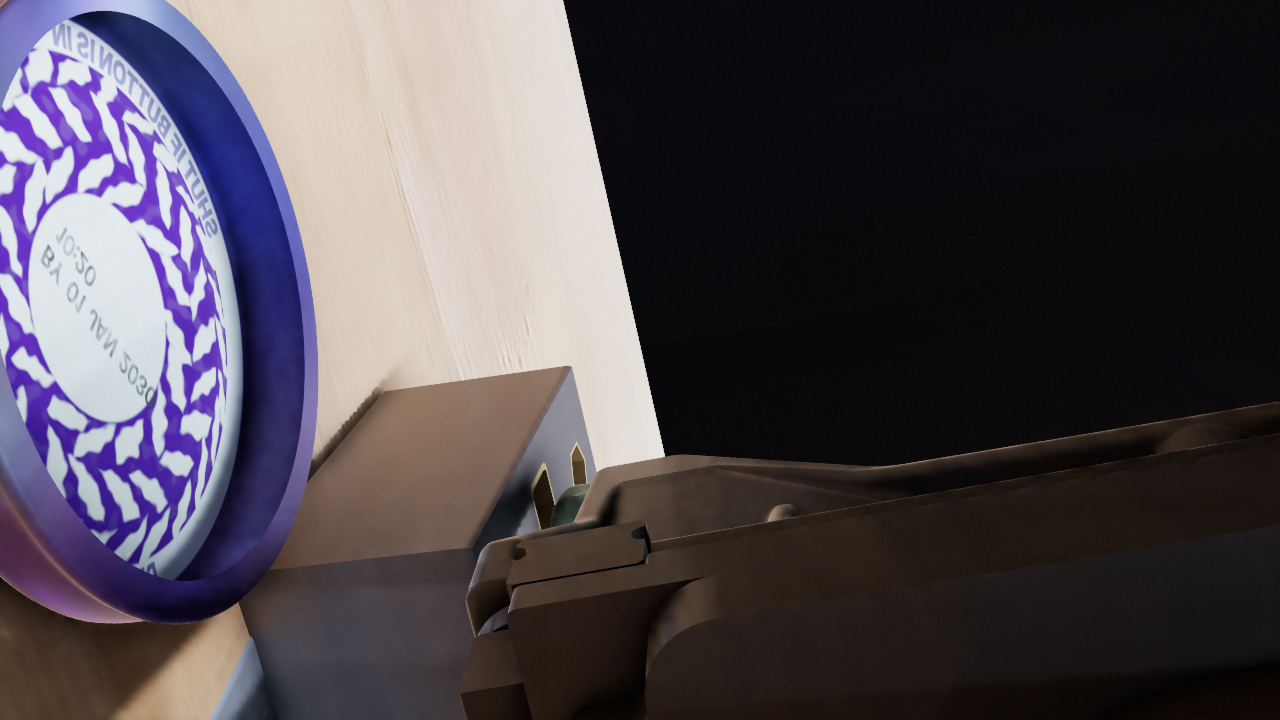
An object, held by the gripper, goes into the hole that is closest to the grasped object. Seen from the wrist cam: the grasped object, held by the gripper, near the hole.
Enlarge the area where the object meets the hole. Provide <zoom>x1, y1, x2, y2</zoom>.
<zoom>410, 390, 680, 660</zoom>
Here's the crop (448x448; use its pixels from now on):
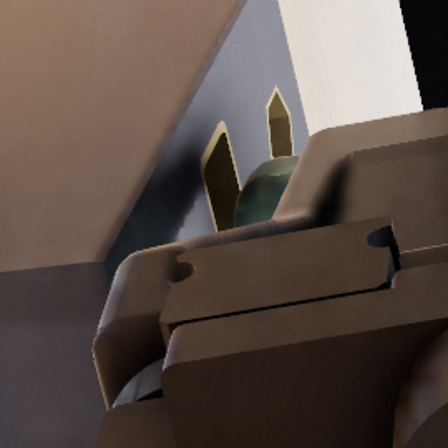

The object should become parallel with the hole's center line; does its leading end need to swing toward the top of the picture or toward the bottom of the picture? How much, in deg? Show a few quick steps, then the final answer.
Leading end at (244,241)
10 mm back along its center line: (364,226)
If it were straight, that would be at (364,227)
The difference has a component of 1.4 px toward the top of the picture
At about 12.67 px/mm, that's 1.4 / 12.67 = 0.1 mm
Its rear end leans asin(0.1 / 10) = 1° that way, so its leading end points toward the bottom of the picture
Final answer: Up, 1 degree

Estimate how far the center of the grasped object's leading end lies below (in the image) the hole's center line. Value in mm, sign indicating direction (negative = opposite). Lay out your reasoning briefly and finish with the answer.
Leading end at (244,241), hole at (235,235)
Gap along the axis ≈ 1.5 mm
Pushed straight in, it lands at (226,243)
Its miss has a component of 7.2 px toward the bottom of the picture
Scale that way ≈ 12.41 px/mm
Offset = 7.2 / 12.41 = 0.6 mm
Final answer: 0.6

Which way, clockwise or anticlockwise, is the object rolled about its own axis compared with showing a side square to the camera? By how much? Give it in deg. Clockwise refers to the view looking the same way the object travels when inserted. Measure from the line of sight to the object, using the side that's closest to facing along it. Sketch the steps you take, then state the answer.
Across its leading end, its midline runs from (229,182) to (258,299)
Square to the camera, that would run from (236,176) to (251,306)
So it's rolled about 24° anticlockwise
Final answer: Anticlockwise, 24 degrees

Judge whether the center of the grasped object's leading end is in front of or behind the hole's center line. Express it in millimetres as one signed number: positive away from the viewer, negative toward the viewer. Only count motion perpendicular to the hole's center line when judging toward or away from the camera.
-2.8

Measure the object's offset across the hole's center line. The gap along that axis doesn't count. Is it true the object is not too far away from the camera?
Yes
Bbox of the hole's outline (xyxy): [202, 127, 266, 344]
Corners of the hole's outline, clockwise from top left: (224,127), (266,296), (246,344), (202,170)
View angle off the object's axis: 73 degrees
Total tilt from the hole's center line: 1 degree
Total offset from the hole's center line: 2.8 mm
